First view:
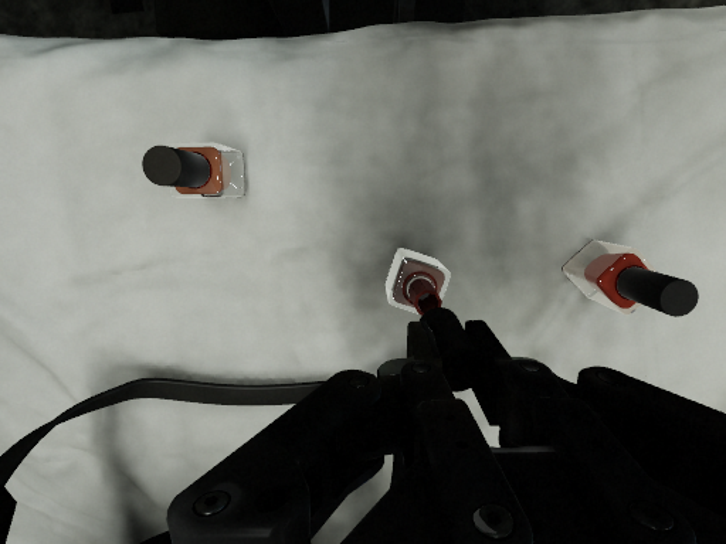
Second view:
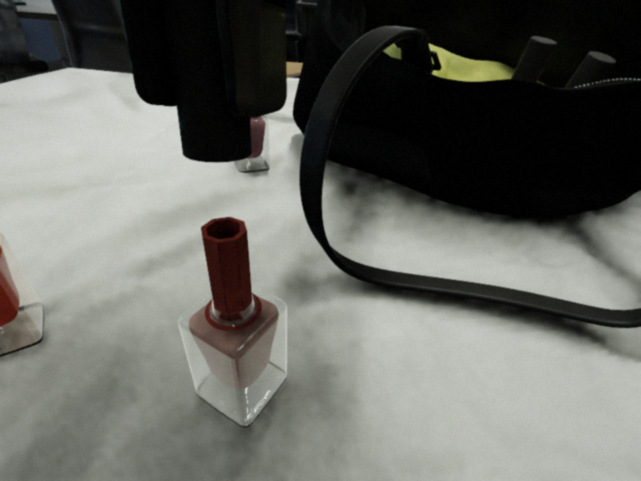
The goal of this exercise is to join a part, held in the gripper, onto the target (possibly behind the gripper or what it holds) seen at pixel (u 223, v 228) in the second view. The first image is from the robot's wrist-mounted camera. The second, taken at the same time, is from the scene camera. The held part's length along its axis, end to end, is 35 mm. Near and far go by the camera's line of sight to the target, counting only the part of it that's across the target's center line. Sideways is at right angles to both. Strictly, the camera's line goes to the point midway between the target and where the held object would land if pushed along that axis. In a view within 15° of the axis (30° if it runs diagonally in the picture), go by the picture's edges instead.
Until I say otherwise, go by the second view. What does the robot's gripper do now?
Swing the part's rear end 8 degrees towards the camera, pivoting on its leading end. Move the part 0.8 mm left and 4.8 mm towards the camera. Then push it straight on.
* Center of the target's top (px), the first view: (428,303)
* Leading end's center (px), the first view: (438,326)
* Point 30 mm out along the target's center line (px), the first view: (438,322)
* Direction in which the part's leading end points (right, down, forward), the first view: [-0.03, -0.31, 0.95]
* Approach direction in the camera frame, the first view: [0.01, -0.17, 0.99]
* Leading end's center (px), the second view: (218,153)
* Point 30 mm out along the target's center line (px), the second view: (210,119)
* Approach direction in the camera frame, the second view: [-0.06, 0.81, 0.59]
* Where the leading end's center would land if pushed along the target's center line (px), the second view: (225,219)
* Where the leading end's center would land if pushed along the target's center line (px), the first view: (431,313)
